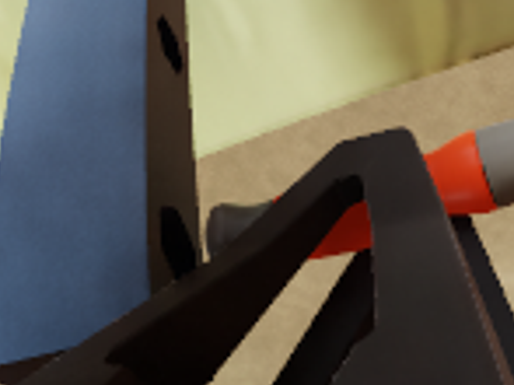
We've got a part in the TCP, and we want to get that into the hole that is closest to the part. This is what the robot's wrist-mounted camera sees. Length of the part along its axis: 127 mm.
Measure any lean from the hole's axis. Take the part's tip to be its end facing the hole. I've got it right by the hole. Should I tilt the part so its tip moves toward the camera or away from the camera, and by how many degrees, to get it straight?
Tip toward the camera, 12°
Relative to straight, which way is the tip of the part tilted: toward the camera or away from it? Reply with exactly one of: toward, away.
away
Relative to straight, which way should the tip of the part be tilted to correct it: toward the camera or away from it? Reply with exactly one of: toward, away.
toward
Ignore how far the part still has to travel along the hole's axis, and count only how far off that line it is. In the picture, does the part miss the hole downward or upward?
It misses downward in the picture.
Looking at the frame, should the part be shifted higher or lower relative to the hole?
Higher
